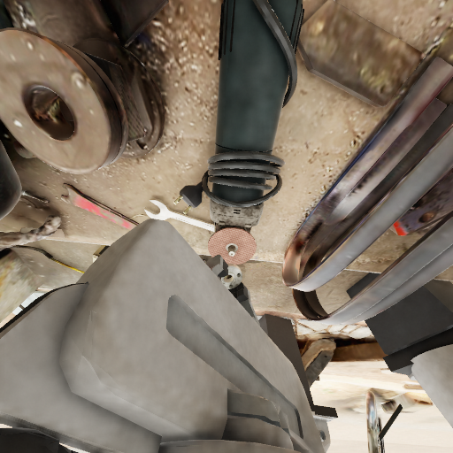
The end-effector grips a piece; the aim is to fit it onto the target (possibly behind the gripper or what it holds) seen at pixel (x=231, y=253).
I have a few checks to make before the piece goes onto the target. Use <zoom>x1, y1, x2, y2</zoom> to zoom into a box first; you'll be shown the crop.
<zoom>180, 220, 280, 320</zoom>
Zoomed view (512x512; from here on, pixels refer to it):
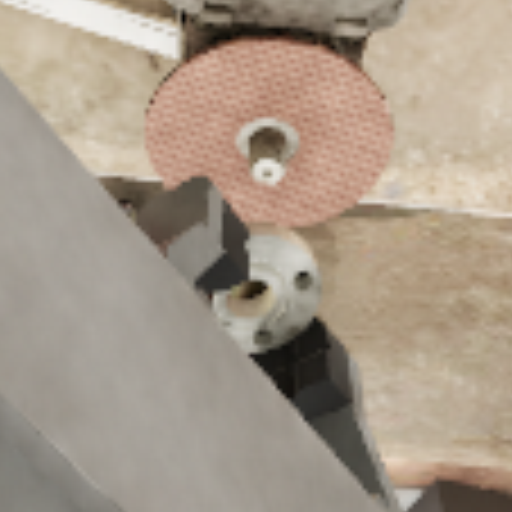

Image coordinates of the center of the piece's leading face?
(247, 280)

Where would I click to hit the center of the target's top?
(267, 172)

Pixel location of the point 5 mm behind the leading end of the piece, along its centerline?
(250, 295)

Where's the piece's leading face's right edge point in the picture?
(317, 276)

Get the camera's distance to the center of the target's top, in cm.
21.8 cm

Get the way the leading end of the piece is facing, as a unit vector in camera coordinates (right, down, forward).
[-0.12, -0.36, 0.92]

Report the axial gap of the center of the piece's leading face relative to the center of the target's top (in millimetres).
35 mm

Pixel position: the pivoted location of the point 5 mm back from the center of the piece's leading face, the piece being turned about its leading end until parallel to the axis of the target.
(246, 300)

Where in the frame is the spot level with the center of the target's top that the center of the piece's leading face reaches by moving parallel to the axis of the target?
(251, 164)

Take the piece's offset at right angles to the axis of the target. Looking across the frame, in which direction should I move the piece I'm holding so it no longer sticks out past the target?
To the right.

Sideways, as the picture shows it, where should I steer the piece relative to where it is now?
Further right

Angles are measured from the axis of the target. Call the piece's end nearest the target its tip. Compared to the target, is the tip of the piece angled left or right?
Left.

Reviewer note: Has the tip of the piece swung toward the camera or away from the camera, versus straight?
The tip has swung 13° away from the camera.

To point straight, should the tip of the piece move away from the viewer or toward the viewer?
toward

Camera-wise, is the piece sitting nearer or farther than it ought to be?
nearer

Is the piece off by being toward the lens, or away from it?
Toward the lens, 2 mm.
